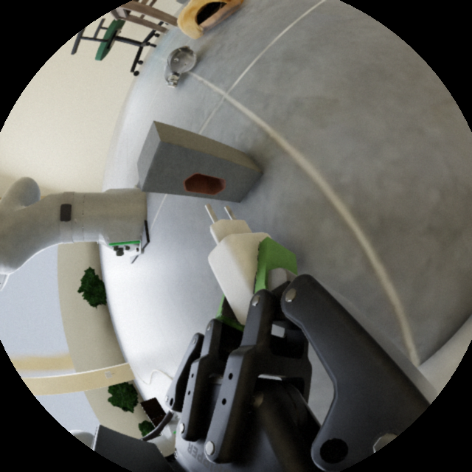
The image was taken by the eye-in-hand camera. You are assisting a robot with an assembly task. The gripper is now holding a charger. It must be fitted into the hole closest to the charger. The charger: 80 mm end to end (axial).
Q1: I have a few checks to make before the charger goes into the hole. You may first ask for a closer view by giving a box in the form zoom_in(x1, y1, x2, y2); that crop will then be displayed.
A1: zoom_in(160, 130, 310, 280)
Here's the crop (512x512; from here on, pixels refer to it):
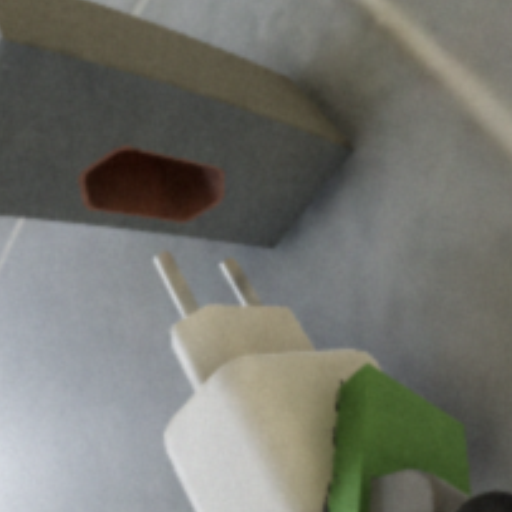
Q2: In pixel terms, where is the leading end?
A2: (196, 260)
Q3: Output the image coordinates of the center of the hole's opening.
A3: (156, 187)
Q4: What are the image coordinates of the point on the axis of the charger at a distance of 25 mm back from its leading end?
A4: (250, 355)
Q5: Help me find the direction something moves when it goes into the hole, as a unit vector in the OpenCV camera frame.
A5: [-0.46, -0.79, 0.41]
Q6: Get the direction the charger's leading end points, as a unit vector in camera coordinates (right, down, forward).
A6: [-0.46, -0.81, 0.37]
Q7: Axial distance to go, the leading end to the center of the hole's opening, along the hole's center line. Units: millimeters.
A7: 12 mm
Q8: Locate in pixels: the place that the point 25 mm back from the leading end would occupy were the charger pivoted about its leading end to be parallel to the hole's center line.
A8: (249, 353)
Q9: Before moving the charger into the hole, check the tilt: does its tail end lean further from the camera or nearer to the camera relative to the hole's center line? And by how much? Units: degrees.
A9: further, 3°
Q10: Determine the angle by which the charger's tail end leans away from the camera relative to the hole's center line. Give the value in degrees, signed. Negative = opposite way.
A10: 3
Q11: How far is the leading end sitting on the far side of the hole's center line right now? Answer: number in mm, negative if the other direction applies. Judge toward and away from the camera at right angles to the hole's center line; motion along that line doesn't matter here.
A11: 14
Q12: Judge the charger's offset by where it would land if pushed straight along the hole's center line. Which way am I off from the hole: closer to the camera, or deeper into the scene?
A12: Deeper into the scene.
